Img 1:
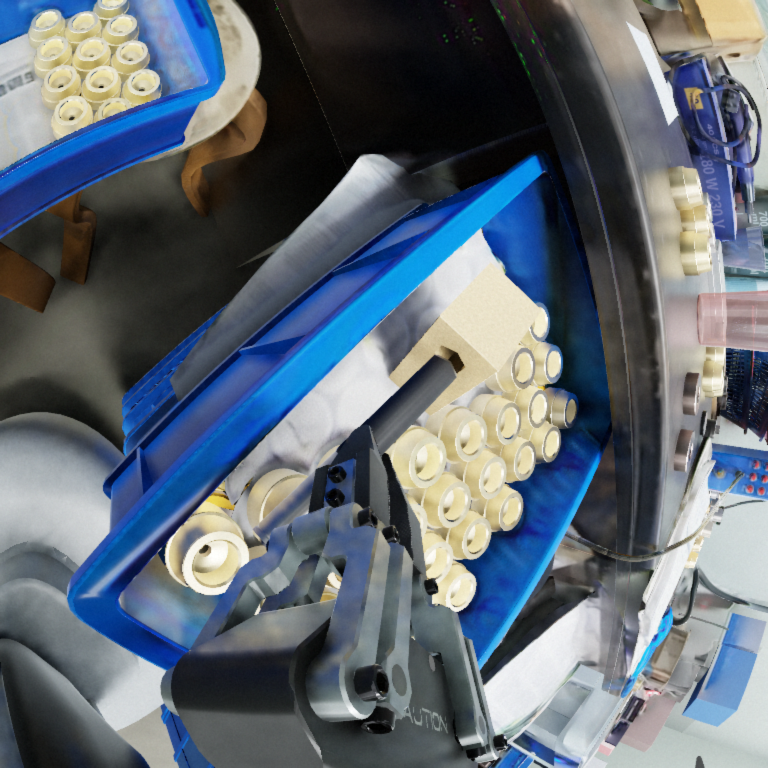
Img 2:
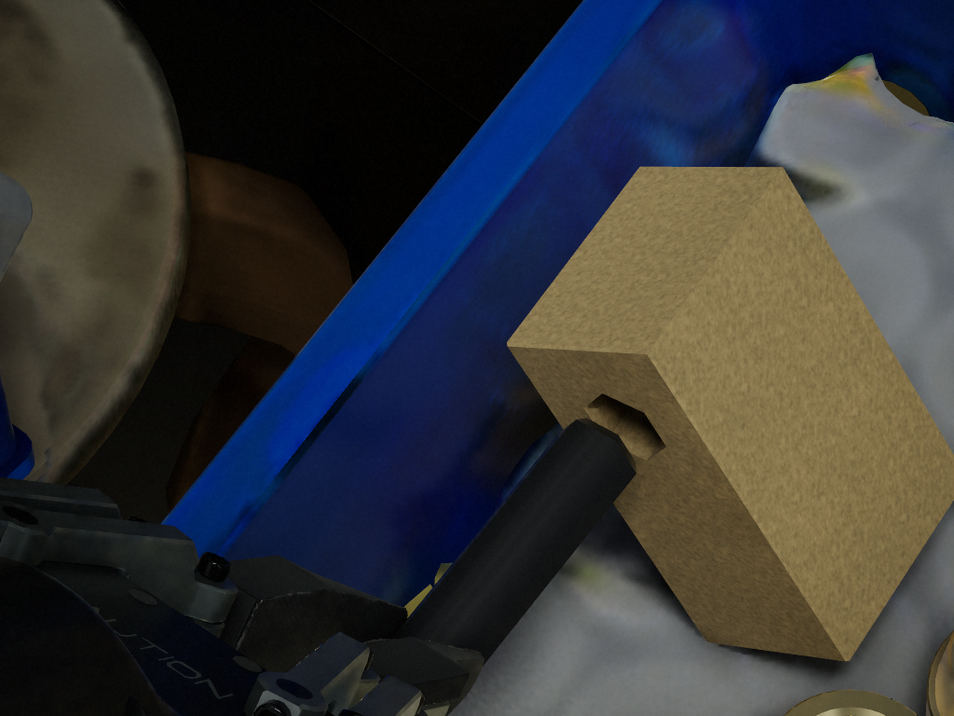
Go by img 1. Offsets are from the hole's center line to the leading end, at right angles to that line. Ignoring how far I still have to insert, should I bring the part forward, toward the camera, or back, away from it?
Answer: I should bring it back.
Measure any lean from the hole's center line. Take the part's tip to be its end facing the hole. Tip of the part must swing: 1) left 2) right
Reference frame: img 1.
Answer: 1
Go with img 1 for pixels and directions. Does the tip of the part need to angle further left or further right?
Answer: Further left
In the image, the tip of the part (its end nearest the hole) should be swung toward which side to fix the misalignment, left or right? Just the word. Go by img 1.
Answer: left
